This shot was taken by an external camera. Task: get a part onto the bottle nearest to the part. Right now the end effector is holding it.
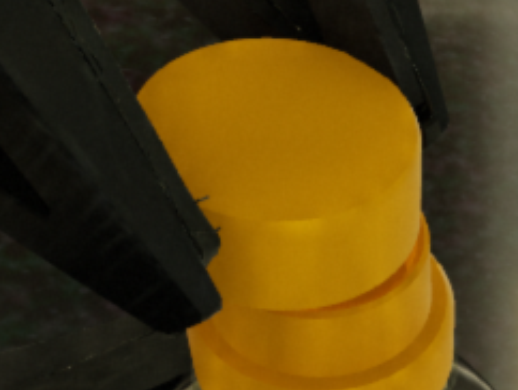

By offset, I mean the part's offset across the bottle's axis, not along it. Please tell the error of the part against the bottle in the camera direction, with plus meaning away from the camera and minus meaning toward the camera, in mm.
+1.7 mm
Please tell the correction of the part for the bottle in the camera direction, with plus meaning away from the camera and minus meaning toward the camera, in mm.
-1.7 mm
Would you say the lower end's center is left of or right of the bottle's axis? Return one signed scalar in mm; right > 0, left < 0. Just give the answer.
-3.0
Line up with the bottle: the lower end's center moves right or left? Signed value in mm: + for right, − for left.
+3.0
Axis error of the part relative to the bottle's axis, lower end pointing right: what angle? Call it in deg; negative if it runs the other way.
-1
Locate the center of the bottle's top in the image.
(317, 232)
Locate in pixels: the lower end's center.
(286, 212)
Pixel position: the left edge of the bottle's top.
(196, 237)
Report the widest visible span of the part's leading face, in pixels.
276 px
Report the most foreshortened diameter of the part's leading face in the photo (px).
187 px
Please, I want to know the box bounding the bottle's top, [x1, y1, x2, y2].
[198, 157, 430, 316]
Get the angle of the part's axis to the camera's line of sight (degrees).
45°
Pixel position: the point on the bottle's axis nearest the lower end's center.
(316, 222)
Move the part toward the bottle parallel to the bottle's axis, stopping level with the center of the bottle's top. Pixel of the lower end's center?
(288, 222)
